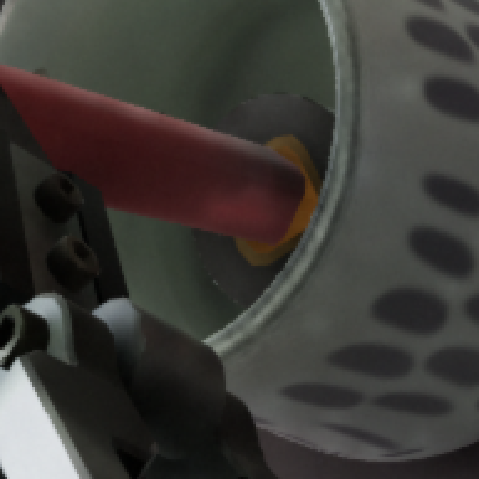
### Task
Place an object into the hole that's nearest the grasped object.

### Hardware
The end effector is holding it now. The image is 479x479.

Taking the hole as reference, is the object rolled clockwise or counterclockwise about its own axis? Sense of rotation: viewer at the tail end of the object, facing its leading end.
Counterclockwise
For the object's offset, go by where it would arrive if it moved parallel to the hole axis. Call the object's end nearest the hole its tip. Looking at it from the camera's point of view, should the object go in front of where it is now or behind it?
behind
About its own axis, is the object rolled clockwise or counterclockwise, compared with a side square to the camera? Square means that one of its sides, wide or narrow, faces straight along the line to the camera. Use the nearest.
Clockwise
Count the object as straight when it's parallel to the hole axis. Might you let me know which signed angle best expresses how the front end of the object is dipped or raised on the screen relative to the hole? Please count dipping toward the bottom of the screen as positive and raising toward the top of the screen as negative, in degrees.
-1.7°
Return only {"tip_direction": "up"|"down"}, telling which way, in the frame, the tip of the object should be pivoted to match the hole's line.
{"tip_direction": "down"}
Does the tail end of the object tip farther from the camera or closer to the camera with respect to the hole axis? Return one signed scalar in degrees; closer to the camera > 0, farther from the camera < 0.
+2.9
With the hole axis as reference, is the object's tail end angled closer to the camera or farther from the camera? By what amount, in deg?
2.9° closer
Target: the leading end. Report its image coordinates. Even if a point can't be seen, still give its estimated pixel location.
(266, 194)
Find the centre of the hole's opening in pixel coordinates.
(272, 199)
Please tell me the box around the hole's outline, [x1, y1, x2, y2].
[229, 146, 318, 253]
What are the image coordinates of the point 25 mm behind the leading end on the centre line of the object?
(189, 174)
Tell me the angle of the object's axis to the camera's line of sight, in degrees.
33.5
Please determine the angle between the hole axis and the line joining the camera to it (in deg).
36.1
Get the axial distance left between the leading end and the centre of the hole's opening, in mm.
9.9
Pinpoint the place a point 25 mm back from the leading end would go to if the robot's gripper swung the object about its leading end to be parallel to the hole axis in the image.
(185, 168)
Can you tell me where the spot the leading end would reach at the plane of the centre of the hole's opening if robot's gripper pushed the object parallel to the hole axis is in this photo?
(296, 204)
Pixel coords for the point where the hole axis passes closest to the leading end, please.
(242, 189)
